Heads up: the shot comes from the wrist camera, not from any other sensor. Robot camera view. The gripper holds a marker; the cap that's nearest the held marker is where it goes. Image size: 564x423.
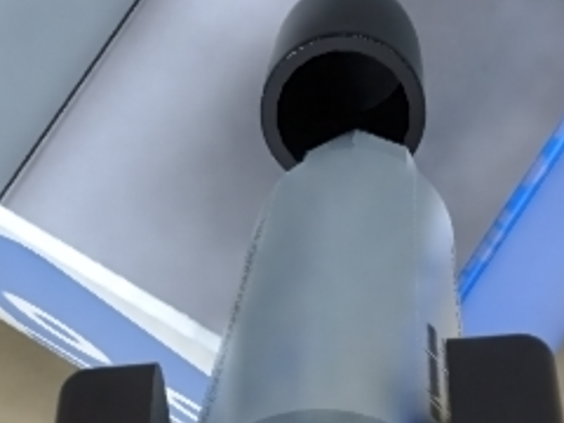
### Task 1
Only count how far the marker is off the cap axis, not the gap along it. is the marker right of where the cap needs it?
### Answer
yes

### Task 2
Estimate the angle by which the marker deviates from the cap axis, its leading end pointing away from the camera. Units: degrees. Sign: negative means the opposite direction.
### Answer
6

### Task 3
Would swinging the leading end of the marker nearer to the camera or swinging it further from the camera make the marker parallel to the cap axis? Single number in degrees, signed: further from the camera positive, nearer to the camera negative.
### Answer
-6

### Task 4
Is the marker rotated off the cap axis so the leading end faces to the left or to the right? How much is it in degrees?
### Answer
Right, 1 deg

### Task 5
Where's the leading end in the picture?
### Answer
[359, 198]

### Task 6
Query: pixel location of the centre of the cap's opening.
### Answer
[342, 115]

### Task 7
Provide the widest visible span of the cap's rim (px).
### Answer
134 px

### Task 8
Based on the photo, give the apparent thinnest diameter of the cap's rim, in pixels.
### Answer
128 px

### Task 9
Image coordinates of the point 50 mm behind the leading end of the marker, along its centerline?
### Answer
[345, 318]

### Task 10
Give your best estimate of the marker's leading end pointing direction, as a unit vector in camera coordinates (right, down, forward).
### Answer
[0.08, -0.32, 0.94]

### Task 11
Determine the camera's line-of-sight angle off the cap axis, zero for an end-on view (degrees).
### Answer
17 deg

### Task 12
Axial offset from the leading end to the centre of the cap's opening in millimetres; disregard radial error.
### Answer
35 mm

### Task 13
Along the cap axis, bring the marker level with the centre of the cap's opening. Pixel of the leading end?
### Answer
[363, 111]

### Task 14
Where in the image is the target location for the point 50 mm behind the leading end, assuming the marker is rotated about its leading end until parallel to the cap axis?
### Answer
[350, 371]

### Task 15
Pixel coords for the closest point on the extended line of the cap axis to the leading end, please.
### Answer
[335, 203]
